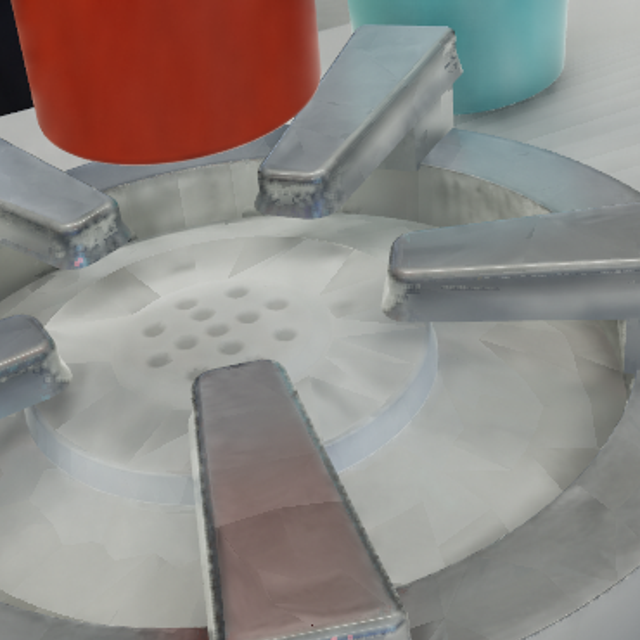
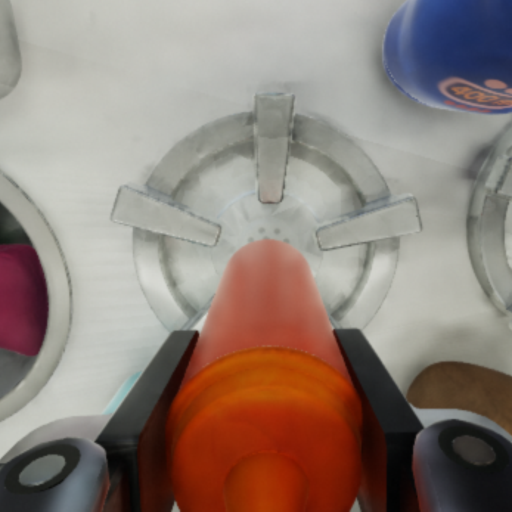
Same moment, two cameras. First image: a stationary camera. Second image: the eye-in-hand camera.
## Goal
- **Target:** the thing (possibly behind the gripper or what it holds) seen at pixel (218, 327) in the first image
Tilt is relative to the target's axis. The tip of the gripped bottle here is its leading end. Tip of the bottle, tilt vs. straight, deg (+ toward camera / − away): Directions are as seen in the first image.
-2°

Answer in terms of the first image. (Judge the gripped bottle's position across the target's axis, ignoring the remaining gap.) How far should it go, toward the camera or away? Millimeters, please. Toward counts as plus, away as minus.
+5.0 mm

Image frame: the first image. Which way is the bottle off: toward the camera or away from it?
Away from the camera, 5.0 mm.

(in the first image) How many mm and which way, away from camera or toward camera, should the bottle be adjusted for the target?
5.0 mm toward the camera.
